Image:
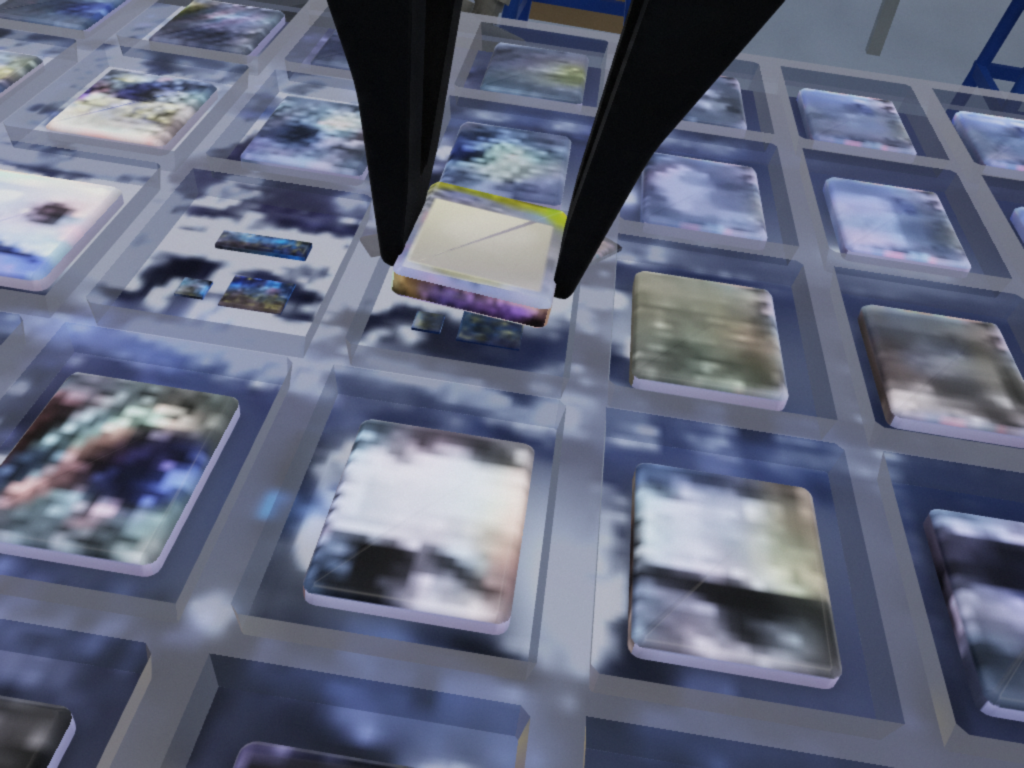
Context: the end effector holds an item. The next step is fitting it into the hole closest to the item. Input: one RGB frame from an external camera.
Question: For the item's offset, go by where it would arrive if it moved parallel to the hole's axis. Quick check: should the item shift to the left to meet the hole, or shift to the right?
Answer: It should shift to the left.
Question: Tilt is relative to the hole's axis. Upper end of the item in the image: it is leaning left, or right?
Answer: right
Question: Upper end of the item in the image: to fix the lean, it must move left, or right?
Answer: left
